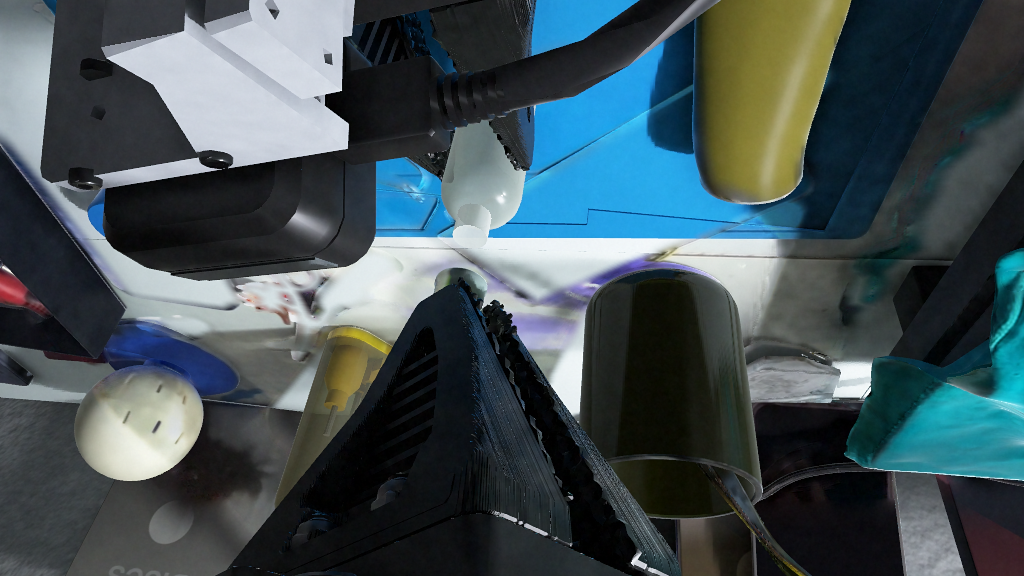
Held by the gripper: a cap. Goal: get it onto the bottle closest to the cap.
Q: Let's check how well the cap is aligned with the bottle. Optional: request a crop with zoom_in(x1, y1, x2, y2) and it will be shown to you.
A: zoom_in(380, 170, 540, 330)
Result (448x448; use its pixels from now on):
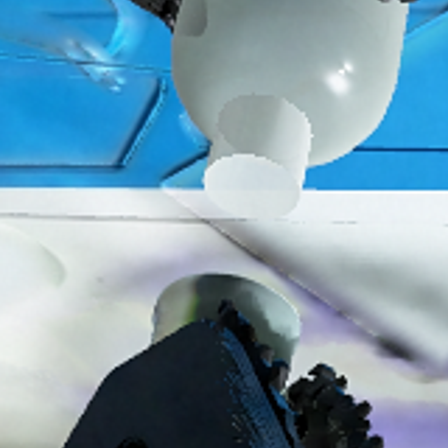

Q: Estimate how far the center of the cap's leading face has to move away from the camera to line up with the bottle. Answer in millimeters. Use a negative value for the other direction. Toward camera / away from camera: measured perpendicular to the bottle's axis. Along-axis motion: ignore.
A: +5.4

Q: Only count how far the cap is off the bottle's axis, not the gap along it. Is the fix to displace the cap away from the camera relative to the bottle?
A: Yes

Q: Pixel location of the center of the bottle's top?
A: [251, 188]

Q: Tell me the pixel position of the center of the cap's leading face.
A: [227, 318]

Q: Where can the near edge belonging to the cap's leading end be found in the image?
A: [237, 274]

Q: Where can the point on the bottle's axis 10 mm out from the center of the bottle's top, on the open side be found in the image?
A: [236, 258]

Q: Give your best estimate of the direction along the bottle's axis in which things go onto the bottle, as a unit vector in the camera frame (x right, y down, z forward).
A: [0.12, -0.80, 0.59]

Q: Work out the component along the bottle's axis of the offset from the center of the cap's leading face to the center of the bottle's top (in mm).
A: 21.9 mm

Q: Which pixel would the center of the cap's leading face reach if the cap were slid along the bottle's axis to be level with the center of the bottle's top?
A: [262, 157]
